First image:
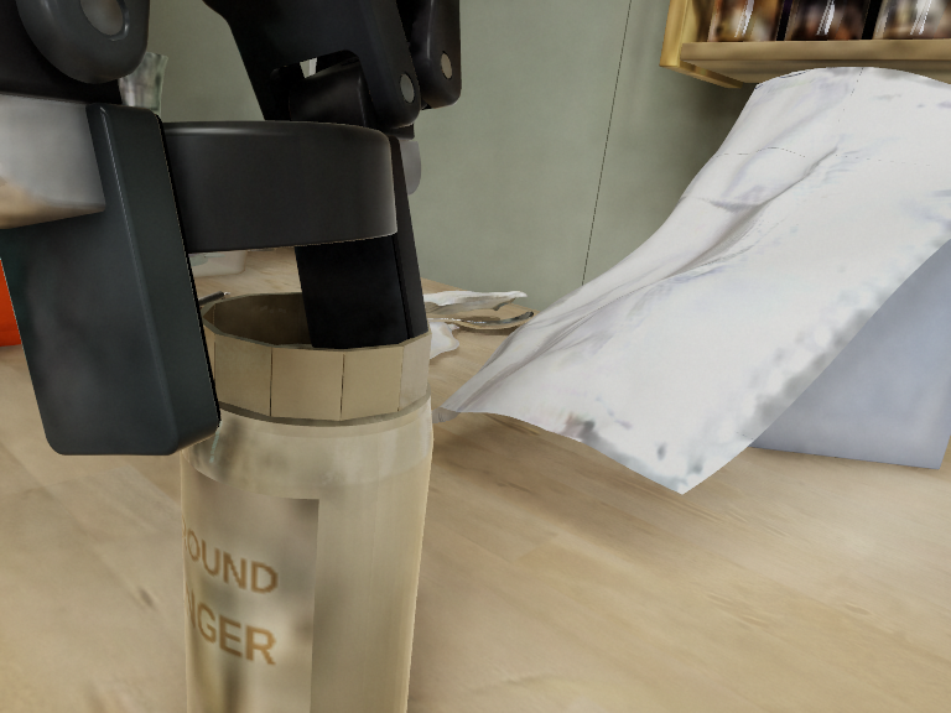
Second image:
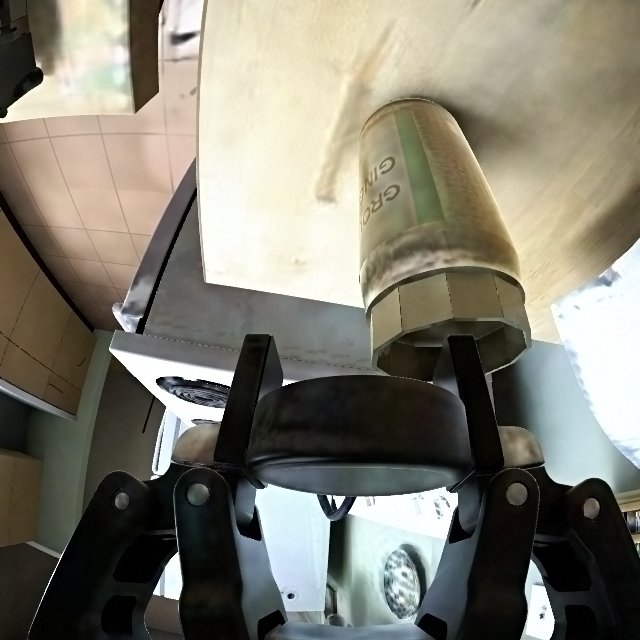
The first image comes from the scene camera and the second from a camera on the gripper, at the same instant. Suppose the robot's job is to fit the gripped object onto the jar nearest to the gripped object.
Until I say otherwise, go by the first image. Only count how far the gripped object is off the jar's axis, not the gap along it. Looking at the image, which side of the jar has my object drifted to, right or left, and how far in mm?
Left, 13.7 mm

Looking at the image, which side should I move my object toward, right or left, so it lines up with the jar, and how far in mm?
Right, 13.7 mm

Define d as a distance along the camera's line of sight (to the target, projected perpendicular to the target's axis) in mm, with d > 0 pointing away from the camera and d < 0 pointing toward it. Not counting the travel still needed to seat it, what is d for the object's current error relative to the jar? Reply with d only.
-19.3

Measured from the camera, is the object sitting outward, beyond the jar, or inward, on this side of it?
Inward

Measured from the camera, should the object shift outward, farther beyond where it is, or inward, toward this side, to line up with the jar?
Outward

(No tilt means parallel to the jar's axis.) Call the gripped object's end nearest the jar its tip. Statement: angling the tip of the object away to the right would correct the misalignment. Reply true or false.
false

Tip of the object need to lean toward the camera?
No

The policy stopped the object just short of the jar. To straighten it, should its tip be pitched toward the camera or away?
Its tip should be pitched away from the camera.

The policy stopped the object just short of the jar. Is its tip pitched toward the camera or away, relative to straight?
Its tip is pitched toward the camera.
